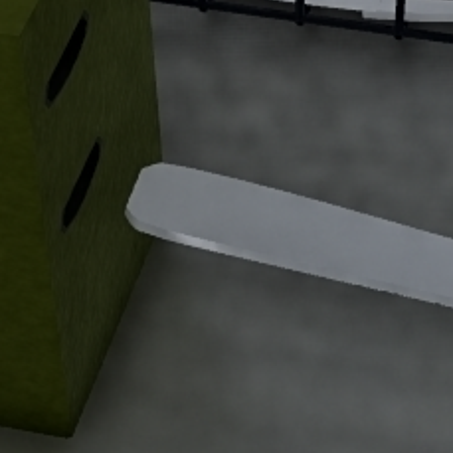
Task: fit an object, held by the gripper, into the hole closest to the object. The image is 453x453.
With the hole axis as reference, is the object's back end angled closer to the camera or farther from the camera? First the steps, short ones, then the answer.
Leading end at (133, 191)
30 mm back along its center line: (392, 255)
If it were straight, that would be at (394, 233)
The difference has a component of 2.7 px farther from the camera
At about 1.26 px/mm, that's 2.7 / 1.26 = 2.1 mm
Its back end leans asin(2.1 / 30) = 4° that way, so its leading end points closer to the camera
Answer: farther
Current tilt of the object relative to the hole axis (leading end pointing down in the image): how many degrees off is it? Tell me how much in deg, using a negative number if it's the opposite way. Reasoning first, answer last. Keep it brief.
Leading end at (133, 191)
30 mm back along its center line: (392, 255)
If it were straight, that would be at (394, 233)
The difference has a component of 22.5 px down in the image
At about 9.11 px/mm, that's 22.5 / 9.11 = 2.5 mm
Its back end leans asin(2.5 / 30) = 5° that way, so its leading end points up in the image
Answer: -5
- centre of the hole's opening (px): (82, 186)
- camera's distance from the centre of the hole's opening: 24.9 cm
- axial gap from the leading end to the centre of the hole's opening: 6.0 mm
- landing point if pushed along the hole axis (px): (82, 183)
